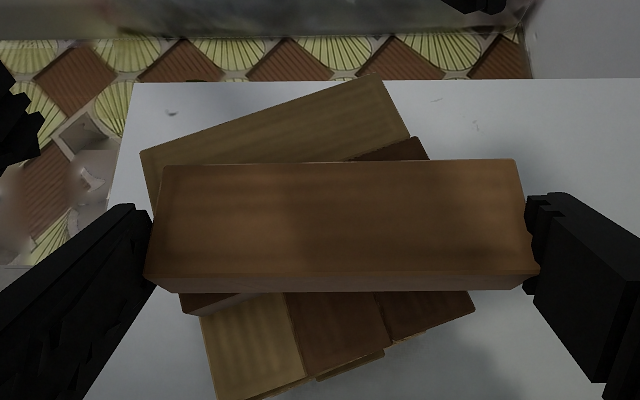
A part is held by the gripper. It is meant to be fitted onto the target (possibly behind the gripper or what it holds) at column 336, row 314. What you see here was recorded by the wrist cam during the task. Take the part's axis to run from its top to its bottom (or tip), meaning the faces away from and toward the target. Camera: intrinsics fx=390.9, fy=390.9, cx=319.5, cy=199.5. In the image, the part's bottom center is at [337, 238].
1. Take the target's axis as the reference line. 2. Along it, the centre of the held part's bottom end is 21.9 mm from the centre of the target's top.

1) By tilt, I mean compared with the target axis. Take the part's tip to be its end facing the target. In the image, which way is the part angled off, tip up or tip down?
Tip down
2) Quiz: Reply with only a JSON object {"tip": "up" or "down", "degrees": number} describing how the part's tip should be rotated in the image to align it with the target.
{"tip": "up", "degrees": 5}
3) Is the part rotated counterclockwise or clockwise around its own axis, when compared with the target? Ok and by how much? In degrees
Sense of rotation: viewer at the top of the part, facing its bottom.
clockwise, 19°
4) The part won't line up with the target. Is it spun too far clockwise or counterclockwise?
It's spun 19° too far clockwise.
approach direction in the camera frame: [0.04, 0.35, 0.94]
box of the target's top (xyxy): [279, 256, 396, 377]
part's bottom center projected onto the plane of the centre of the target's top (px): [337, 260]
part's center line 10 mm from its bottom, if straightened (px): [337, 225]
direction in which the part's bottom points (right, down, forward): [0.04, 0.43, 0.90]
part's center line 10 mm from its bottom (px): [337, 220]
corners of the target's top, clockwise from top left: [279, 286], [361, 256], [396, 343], [308, 377]
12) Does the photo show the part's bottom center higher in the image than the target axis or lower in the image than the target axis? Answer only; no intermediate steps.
higher
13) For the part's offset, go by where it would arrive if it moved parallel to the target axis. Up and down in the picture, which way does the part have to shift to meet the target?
Down
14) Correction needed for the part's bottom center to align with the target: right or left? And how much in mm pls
left, 0.5 mm
